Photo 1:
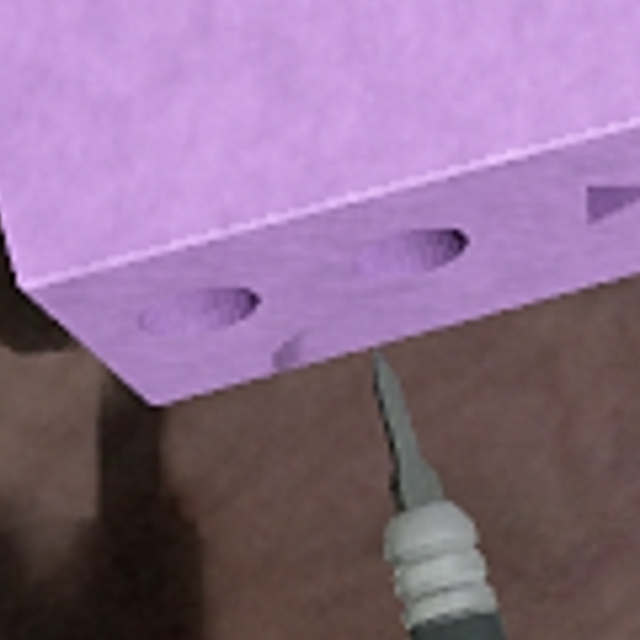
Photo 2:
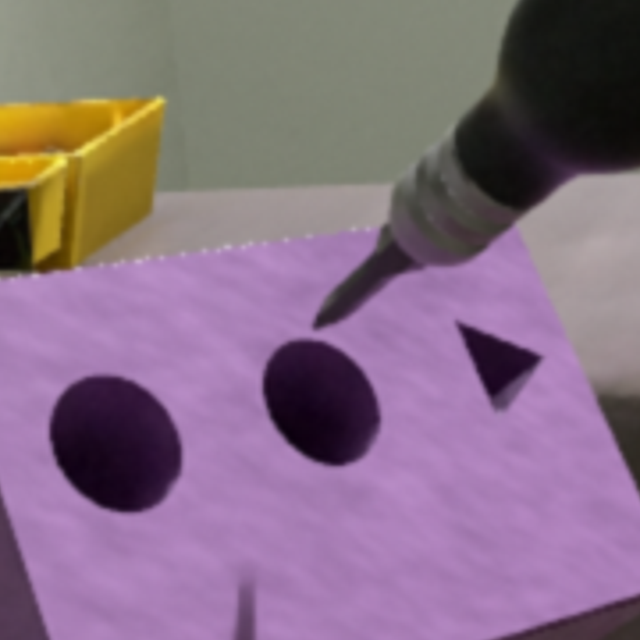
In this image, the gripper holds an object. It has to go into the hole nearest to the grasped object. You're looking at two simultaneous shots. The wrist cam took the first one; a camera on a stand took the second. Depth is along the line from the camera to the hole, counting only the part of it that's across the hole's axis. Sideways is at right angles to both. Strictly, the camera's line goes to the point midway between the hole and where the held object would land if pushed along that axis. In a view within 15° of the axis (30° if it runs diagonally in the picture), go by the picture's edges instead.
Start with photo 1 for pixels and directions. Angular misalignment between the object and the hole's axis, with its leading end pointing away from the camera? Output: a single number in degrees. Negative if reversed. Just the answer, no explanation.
0

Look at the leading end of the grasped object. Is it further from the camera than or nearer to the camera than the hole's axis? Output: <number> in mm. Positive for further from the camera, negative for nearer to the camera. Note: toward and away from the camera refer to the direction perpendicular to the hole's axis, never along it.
-2.6

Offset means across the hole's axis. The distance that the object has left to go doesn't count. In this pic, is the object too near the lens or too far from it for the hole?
Too near

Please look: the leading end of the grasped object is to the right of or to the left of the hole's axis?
Left

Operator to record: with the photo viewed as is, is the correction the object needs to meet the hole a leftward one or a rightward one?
Rightward
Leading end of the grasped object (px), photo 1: [376, 349]
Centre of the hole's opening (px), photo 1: [410, 254]
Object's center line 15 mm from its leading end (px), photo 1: [423, 514]
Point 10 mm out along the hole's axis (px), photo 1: [441, 360]
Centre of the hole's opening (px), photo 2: [322, 401]
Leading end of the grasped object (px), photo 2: [315, 326]
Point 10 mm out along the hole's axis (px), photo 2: [391, 342]
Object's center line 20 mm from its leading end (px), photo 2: [463, 193]
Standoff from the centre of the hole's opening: 8.5 mm
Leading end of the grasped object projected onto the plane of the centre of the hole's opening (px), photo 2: [258, 377]
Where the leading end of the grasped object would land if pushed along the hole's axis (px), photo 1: [349, 258]

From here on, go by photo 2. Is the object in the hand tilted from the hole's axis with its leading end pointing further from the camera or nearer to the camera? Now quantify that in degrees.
0°

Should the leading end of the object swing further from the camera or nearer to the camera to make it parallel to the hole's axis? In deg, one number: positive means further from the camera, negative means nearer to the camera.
0
